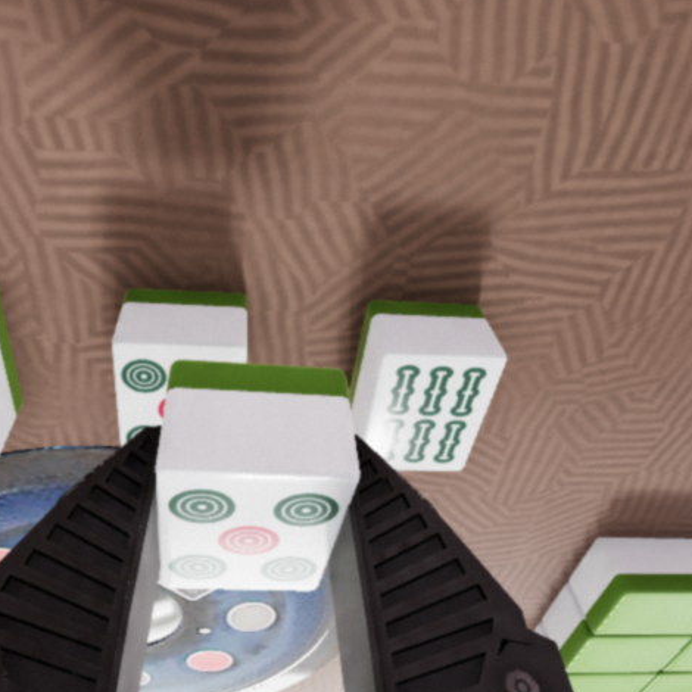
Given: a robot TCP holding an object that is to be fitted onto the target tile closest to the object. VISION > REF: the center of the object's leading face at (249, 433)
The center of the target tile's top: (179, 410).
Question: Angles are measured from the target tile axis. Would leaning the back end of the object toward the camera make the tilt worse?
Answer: No
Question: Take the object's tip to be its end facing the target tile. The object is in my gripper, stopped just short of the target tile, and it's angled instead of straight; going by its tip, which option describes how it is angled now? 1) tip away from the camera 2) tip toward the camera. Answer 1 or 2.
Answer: 2
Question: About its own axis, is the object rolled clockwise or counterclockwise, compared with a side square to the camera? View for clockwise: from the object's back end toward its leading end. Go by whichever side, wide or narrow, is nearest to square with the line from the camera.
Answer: Clockwise
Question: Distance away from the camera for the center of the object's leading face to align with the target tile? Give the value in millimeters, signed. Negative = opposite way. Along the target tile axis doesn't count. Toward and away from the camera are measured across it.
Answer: +21.2
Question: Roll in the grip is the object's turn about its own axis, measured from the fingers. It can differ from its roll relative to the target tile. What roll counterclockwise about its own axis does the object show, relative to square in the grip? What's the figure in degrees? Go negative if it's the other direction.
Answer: -2
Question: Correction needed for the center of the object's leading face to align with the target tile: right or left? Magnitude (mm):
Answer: Left, 18.0 mm
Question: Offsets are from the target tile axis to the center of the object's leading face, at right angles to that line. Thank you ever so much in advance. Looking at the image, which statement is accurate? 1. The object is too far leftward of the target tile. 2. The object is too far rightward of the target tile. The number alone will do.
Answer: 2
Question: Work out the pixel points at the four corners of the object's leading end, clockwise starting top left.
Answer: (170, 355), (347, 365), (310, 492), (171, 487)
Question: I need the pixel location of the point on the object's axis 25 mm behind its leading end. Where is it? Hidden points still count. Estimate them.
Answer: (248, 540)
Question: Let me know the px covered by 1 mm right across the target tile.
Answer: 3.6
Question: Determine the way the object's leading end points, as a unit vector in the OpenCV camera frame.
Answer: [-0.03, -0.66, 0.76]
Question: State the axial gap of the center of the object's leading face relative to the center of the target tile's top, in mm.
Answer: 26.4 mm
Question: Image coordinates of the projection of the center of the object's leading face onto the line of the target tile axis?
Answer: (170, 489)
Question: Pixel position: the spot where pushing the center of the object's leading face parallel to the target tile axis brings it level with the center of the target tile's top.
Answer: (249, 357)
